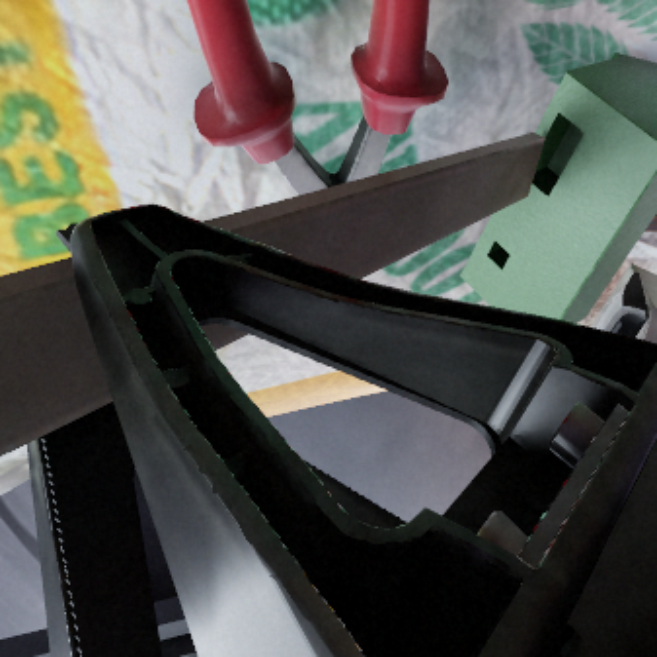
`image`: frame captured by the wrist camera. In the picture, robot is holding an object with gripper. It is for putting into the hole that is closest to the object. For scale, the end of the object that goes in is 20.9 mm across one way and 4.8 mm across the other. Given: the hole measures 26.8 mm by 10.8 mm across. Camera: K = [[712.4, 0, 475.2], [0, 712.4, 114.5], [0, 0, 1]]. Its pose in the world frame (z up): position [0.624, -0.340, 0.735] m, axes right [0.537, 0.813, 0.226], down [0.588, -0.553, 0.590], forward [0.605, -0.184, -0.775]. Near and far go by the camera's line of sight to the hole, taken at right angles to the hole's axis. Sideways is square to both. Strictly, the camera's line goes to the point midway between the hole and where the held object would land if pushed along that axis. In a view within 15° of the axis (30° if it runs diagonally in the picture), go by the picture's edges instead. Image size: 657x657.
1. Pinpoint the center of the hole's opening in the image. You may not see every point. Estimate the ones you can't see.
x=553, y=155
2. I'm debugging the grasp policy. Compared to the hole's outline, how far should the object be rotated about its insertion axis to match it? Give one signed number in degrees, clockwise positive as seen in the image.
14.8°
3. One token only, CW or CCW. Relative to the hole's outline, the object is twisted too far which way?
CCW
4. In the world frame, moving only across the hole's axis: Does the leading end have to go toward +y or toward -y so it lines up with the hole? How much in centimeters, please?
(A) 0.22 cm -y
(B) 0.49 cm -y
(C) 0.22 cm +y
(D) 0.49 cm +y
D
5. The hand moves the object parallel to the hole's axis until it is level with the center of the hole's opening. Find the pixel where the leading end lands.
x=540, y=161
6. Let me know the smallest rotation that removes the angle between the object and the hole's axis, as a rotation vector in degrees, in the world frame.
[8, -1, 8]
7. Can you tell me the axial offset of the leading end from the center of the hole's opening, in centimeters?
0.52 cm
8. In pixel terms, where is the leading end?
x=530, y=165
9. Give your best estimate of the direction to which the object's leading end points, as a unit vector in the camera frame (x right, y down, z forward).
[0.49, -0.10, 0.87]
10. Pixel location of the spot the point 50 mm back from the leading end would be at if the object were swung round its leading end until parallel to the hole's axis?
x=422, y=211
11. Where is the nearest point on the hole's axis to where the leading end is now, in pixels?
x=544, y=159
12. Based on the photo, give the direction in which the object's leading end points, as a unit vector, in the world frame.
[0.73, 0.29, -0.62]
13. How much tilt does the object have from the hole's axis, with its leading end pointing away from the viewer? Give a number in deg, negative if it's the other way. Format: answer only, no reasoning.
11.4
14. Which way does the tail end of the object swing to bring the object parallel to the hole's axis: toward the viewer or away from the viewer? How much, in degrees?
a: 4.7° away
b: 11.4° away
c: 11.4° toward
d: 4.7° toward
b
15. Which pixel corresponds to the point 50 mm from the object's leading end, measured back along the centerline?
x=448, y=197
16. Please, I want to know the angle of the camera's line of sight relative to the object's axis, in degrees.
26.7°
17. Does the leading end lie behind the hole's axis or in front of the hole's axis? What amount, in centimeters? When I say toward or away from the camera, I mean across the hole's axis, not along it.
Behind, 0.57 cm
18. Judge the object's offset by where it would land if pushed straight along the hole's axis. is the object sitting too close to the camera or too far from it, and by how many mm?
too far from the camera, 5.7 mm
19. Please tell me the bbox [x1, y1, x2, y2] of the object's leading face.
[515, 132, 546, 197]
